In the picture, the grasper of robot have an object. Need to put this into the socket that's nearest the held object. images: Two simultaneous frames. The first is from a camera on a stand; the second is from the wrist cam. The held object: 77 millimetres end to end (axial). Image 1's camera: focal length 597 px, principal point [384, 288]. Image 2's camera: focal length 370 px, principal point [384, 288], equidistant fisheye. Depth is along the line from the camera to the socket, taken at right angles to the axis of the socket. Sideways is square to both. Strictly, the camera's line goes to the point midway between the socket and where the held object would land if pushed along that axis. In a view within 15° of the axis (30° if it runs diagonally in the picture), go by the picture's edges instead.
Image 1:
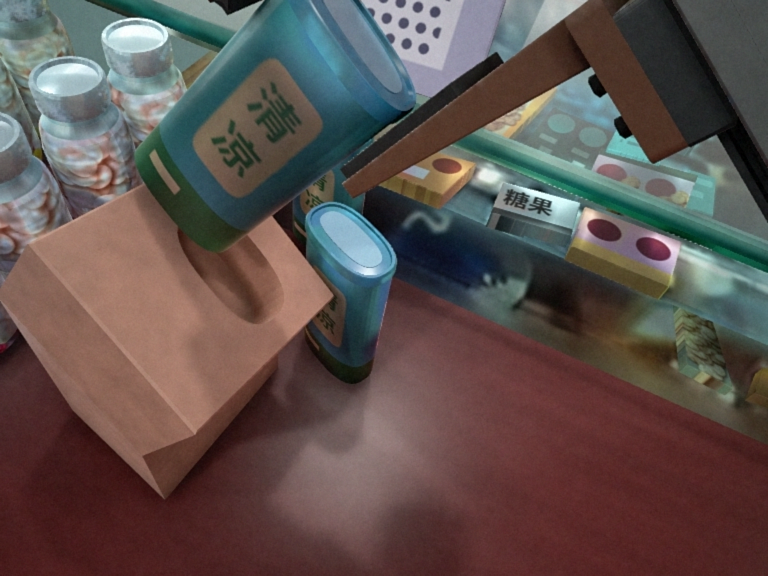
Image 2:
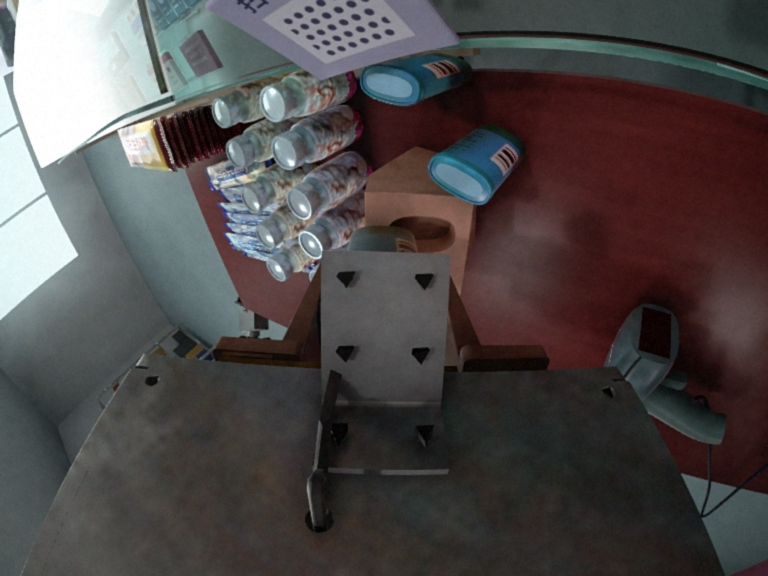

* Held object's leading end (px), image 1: [188, 196]
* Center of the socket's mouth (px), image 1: [233, 265]
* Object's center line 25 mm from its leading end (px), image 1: [233, 154]
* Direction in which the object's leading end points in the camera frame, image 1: [-0.70, 0.38, 0.61]
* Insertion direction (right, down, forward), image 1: [-0.65, 0.34, 0.68]
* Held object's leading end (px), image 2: [382, 242]
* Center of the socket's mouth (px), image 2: [421, 234]
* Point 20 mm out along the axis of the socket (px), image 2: [424, 248]
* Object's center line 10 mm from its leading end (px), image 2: [382, 247]
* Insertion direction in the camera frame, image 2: [0.02, -0.53, 0.85]
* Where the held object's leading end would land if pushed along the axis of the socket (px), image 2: [382, 237]
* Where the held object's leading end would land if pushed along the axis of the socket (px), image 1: [177, 207]
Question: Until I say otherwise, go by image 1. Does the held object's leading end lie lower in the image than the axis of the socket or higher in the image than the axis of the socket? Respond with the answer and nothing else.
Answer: Higher
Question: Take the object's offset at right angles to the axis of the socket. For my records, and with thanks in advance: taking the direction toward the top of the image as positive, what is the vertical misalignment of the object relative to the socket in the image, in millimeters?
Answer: +24.4 mm
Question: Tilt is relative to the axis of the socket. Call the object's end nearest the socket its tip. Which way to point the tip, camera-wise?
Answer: Away from the camera.
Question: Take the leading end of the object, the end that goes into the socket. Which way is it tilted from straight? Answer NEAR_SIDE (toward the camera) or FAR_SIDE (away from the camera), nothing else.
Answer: NEAR_SIDE
